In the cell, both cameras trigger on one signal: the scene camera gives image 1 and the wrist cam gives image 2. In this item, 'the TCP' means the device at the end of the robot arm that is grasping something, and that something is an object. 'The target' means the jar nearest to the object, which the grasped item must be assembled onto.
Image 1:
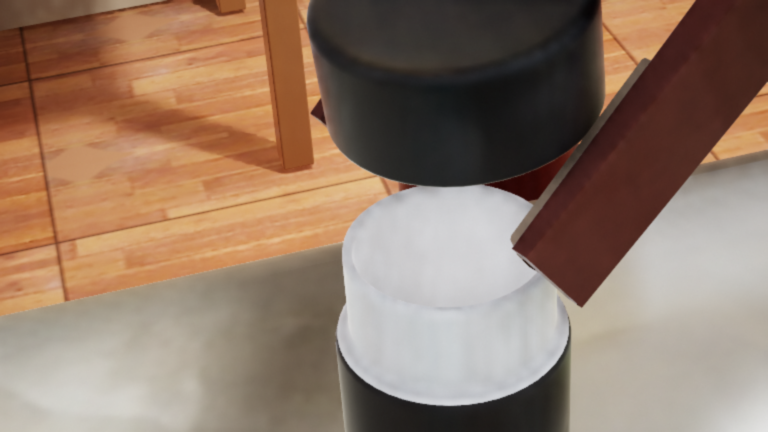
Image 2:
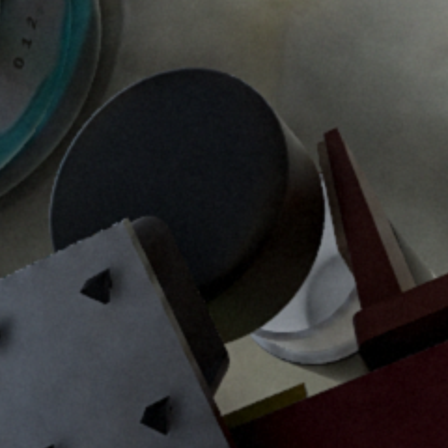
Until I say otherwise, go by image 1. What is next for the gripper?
Swing the object's tail end 4 degrees right and 4 degrees away from the camera, pivoting on its leading end. Move the object 3.9 mm left and 3.1 mm away from the camera. Then slide it straight on.
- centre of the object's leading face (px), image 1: (464, 99)
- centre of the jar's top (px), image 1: (449, 242)
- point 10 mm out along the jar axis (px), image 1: (447, 200)
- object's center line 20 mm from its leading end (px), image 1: (452, 4)
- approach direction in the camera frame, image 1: [0.06, 0.81, 0.59]
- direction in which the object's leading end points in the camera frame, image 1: [0.14, 0.76, 0.63]
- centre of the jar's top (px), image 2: (284, 249)
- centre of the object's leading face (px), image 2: (210, 223)
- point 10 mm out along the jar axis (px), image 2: (270, 239)
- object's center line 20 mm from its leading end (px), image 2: (165, 186)
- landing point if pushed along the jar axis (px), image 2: (267, 261)
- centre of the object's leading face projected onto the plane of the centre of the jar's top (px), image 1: (469, 251)
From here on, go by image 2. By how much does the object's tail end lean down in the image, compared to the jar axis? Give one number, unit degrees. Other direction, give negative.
-5
